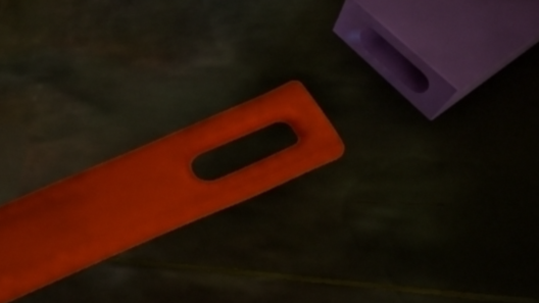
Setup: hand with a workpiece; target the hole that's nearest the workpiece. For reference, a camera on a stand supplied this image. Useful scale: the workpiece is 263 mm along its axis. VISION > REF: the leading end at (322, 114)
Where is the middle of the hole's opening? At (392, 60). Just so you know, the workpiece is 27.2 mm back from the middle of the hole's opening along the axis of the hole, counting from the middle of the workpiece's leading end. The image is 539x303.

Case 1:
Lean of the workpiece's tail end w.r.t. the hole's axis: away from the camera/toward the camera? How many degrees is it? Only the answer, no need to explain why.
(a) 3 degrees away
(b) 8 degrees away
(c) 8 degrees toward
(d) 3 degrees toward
a
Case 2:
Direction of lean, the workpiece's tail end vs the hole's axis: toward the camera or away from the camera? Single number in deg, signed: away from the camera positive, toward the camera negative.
3
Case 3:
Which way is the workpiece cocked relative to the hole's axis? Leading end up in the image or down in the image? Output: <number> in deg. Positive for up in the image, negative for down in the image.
-10
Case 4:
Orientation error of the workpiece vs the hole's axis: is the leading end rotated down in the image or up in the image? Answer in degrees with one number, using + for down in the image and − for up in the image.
10
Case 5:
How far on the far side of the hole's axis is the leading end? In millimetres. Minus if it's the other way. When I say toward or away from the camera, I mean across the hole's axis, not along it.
-5
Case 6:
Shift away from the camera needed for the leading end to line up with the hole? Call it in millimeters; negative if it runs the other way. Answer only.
5
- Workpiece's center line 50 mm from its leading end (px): (122, 200)
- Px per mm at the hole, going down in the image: 4.0
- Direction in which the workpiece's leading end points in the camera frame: [0.92, -0.37, 0.14]
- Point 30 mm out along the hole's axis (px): (302, 121)
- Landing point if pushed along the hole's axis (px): (406, 57)
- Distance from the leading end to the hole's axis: 5 mm
